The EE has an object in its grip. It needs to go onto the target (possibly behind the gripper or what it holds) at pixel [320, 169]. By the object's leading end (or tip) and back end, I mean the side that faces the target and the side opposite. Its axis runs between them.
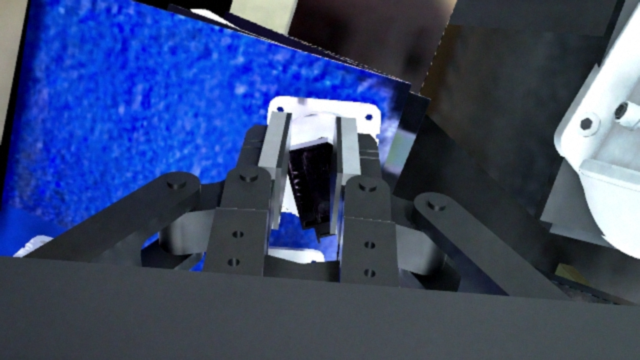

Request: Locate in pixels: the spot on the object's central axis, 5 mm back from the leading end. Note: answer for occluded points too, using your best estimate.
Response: (318, 190)
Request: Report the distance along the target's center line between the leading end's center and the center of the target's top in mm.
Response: 11.3 mm
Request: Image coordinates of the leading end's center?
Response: (318, 186)
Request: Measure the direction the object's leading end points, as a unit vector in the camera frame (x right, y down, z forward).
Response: [0.00, -0.29, 0.96]
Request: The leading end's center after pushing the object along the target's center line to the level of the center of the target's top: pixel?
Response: (318, 177)
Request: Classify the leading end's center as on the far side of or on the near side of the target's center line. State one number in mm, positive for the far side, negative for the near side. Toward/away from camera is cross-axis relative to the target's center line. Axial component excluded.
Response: 3.1
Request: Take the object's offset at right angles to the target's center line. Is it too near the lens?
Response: No
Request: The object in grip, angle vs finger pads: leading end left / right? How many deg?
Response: 0°
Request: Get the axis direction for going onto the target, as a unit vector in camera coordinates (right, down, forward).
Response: [0.00, -0.28, 0.96]
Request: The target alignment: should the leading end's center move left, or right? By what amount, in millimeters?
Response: Right, 0.6 mm
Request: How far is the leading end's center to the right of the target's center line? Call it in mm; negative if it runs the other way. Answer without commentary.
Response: -0.6
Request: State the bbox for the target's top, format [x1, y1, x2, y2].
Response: [265, 114, 375, 221]
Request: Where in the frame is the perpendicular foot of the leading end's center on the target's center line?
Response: (320, 177)
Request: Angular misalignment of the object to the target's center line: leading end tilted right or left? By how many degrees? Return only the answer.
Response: 0°
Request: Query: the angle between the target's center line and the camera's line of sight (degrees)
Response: 15°
